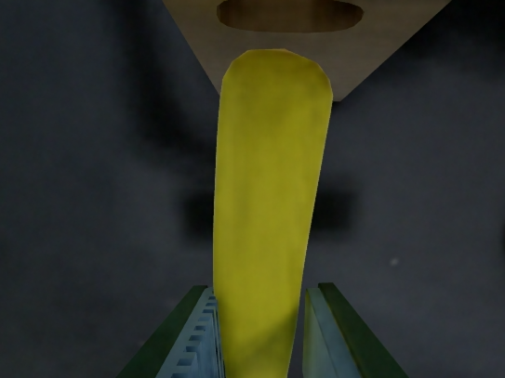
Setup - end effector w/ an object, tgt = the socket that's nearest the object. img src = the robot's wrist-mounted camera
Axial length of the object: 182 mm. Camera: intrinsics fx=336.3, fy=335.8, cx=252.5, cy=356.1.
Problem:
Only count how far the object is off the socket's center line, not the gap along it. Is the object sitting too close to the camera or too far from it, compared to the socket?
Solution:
Too close

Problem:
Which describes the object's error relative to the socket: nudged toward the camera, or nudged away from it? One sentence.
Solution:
It's nudged toward the camera.

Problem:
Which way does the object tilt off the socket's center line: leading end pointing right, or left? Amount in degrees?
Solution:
Right, 1 degree

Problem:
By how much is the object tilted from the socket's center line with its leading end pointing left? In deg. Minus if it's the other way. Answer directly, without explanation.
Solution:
-1

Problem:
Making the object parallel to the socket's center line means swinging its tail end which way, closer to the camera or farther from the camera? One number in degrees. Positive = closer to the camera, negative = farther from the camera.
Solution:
0

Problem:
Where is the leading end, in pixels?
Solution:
[274, 48]

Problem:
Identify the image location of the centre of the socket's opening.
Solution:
[289, 16]

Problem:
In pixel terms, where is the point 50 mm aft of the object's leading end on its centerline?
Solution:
[260, 327]

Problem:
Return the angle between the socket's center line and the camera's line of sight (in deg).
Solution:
74 degrees

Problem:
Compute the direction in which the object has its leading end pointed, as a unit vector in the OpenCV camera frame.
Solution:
[0.04, -0.87, -0.49]

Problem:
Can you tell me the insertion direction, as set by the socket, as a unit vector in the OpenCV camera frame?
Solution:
[0.02, -0.87, -0.49]

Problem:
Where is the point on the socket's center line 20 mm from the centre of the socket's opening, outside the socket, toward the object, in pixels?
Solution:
[281, 159]

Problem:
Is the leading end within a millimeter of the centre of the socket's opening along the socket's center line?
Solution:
No

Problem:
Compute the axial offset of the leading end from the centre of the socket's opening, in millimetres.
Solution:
4.4 mm

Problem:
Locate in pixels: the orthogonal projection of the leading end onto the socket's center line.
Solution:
[287, 52]

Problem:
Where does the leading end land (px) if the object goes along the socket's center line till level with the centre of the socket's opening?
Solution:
[276, 11]
